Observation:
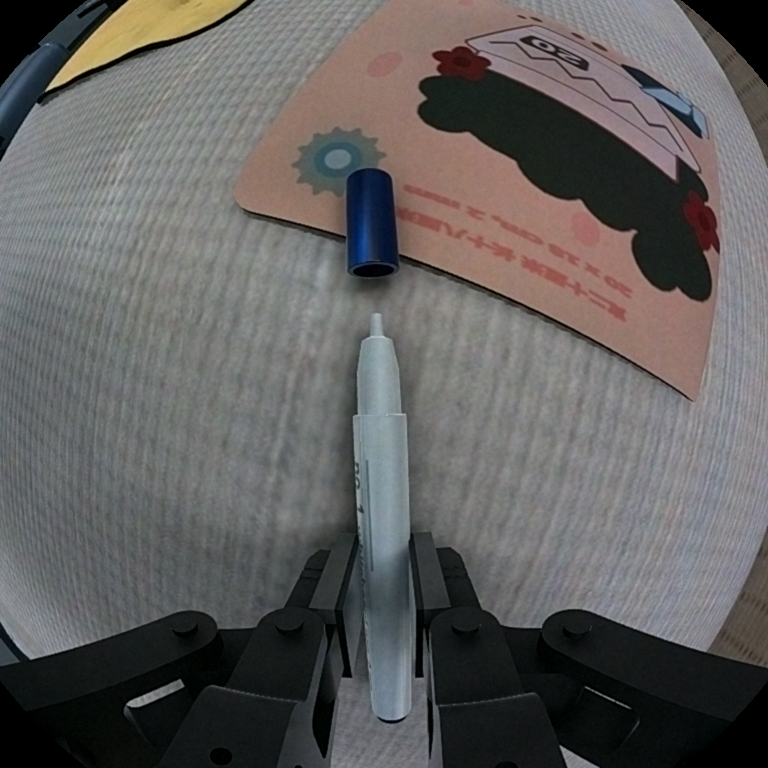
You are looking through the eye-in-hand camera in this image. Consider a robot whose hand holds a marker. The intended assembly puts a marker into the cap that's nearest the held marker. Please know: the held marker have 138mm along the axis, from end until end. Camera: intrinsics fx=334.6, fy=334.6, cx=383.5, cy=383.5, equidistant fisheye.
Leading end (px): (376, 314)
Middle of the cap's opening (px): (373, 271)
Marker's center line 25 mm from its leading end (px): (379, 409)
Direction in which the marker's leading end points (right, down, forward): [-0.04, -1.00, 0.07]
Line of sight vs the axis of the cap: 71°
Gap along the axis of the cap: 13.1 mm
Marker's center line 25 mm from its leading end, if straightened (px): (381, 409)
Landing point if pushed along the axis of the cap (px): (373, 268)
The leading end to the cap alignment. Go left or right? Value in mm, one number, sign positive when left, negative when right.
0.1
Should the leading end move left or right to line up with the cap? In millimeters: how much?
0.1 mm left
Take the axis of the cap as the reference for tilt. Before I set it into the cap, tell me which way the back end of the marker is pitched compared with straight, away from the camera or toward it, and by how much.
Toward the camera by 5°
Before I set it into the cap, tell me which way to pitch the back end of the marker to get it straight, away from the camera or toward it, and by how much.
Away from the camera by 5°
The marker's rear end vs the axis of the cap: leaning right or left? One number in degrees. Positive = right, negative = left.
-1
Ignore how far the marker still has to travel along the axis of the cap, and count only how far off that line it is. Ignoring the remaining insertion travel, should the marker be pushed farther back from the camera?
Yes.
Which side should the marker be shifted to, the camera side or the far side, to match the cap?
The far side, 2.3 mm.
